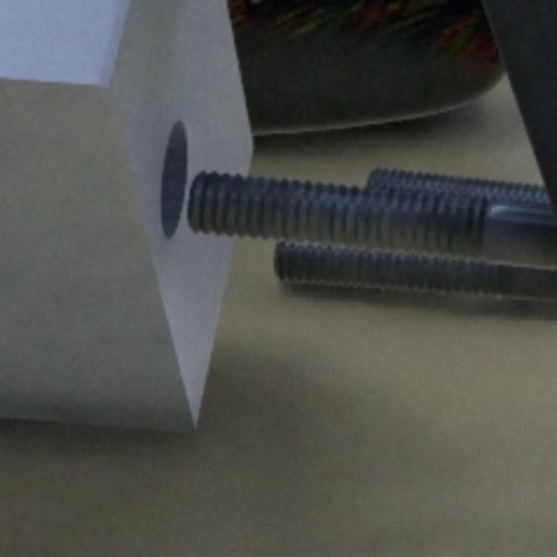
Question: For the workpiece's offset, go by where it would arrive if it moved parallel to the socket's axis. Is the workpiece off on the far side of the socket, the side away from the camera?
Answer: No
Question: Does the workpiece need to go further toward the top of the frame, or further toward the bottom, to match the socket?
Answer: Further toward the top
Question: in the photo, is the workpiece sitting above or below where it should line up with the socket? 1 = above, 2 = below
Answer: 2
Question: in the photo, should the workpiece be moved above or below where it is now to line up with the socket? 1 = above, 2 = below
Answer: 1
